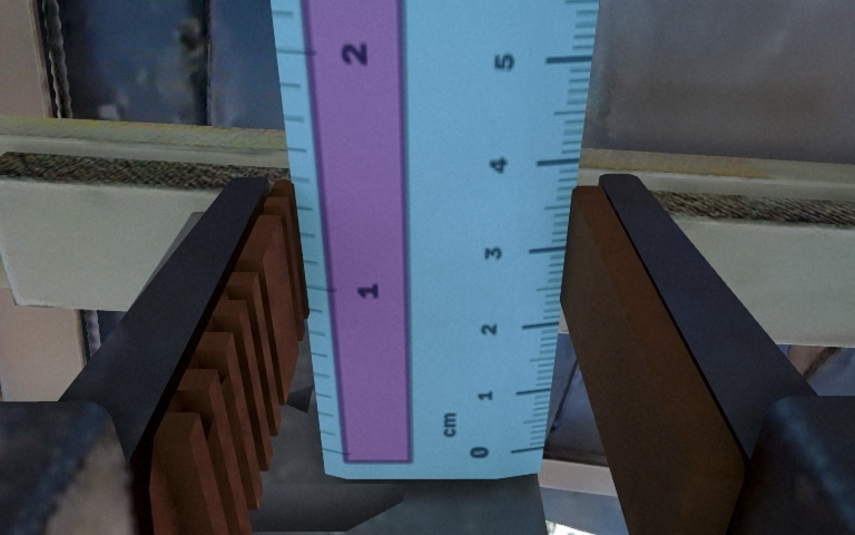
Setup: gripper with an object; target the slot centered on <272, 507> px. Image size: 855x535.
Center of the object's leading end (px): (432, 473)
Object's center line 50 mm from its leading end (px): (434, 111)
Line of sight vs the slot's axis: 41°
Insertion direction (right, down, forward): [0.00, 0.85, 0.52]
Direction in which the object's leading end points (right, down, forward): [0.00, 0.85, 0.52]
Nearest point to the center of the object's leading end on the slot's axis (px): (269, 489)
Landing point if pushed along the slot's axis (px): (432, 490)
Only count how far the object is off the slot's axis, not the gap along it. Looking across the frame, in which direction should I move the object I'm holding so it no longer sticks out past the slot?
To the left.
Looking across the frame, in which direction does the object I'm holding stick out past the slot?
To the right.
